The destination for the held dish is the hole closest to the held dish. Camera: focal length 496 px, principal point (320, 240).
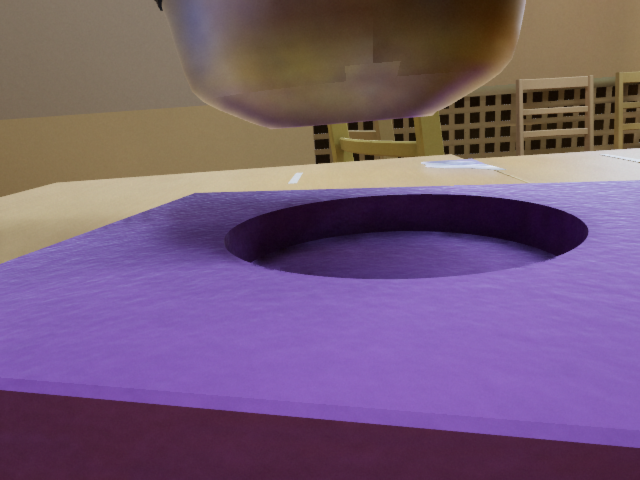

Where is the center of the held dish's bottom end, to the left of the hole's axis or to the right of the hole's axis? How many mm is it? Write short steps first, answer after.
Bottom at (350, 122), hole at (395, 223)
Gap along the axis ≈ 24.9 mm
Pushed straight in, it lands at (355, 209)
Its miss has a component of 39.5 px left
Scale that way ≈ 3.69 px/mm
Offset = 39.5 / 3.69 = 10.7 mm
Final answer: Left, 10.7 mm
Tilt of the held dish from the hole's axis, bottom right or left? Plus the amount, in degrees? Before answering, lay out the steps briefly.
Bottom at (350, 122)
30 mm back along its center line: (341, 7)
If it were straight, that would be at (344, 6)
The difference has a component of 2.9 px left
At about 3.77 px/mm, that's 2.9 / 3.77 = 0.8 mm
Its top leans asin(0.8 / 30) = 2° that way, so its bottom points right
Final answer: Right, 2 degrees
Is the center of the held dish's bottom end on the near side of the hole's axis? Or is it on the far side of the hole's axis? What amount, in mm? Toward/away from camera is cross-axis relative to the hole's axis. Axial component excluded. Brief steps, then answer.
Bottom at (350, 122), hole at (395, 223)
Gap along the axis ≈ 24.9 mm
Pushed straight in, it lands at (355, 209)
Its miss has a component of 15.8 px to the far side
Scale that way ≈ 0.78 px/mm
Offset = 15.8 / 0.78 = 20.3 mm
Final answer: Far side, 20.3 mm
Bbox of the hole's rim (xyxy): [224, 194, 588, 278]
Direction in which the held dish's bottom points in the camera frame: [0.09, 0.96, 0.25]
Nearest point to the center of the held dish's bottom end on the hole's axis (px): (392, 122)
